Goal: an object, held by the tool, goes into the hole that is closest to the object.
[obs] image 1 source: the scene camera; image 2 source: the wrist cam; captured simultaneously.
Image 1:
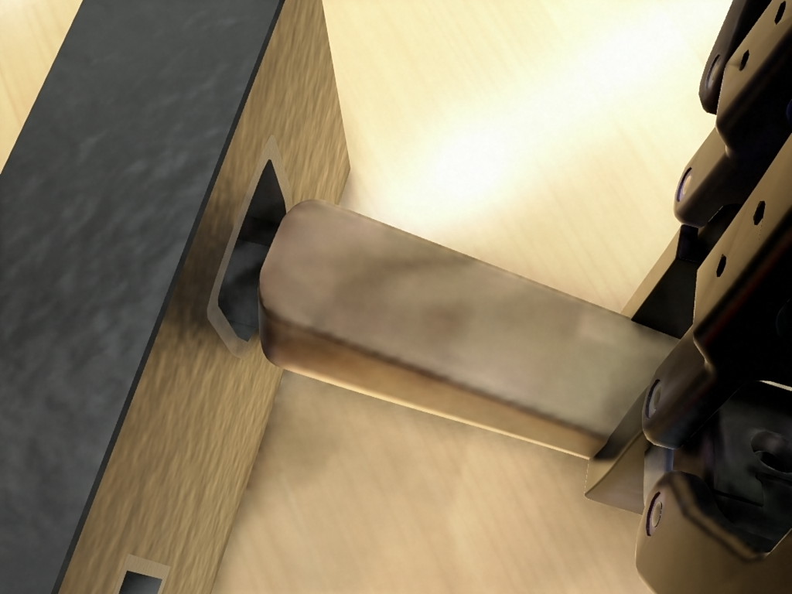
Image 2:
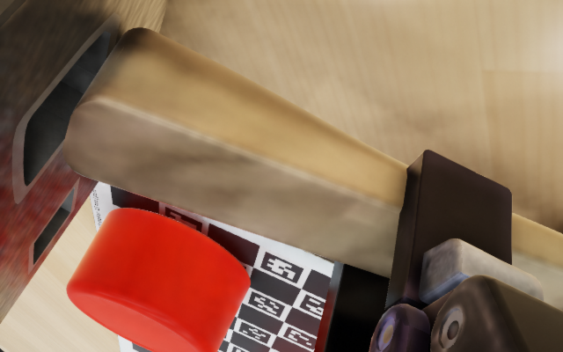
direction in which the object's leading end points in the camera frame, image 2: [-0.88, -0.45, -0.15]
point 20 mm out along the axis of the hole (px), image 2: [159, 159]

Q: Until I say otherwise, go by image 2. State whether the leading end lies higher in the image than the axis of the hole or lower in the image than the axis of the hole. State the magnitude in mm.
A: higher, 5.8 mm

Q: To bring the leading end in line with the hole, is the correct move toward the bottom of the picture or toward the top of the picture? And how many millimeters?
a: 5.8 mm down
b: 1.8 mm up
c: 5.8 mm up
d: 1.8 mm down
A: a
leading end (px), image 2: [92, 86]

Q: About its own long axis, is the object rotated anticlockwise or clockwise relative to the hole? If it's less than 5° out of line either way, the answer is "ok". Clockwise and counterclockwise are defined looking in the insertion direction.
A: clockwise
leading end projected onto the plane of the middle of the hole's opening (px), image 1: [263, 279]
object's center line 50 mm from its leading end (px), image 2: [311, 199]
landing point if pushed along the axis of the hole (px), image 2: [87, 83]
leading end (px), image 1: [268, 280]

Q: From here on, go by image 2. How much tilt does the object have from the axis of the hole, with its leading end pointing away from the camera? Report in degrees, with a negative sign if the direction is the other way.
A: -3

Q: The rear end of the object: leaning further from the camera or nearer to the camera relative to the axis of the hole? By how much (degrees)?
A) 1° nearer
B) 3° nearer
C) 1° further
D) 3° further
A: D
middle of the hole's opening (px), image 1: [257, 258]
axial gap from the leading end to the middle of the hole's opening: 1.1 mm

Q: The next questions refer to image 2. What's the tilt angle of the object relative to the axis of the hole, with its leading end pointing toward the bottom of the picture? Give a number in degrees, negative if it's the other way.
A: 3
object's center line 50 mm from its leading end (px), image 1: [535, 357]

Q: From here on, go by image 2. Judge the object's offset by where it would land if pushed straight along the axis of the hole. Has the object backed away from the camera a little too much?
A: Yes

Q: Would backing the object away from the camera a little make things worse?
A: Yes
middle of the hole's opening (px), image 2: [67, 106]
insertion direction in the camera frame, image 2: [-0.86, -0.50, -0.10]

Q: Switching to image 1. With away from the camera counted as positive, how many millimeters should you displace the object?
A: -6.5 mm

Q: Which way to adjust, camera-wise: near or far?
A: Near.

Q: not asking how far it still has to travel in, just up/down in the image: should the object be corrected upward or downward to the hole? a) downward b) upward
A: b
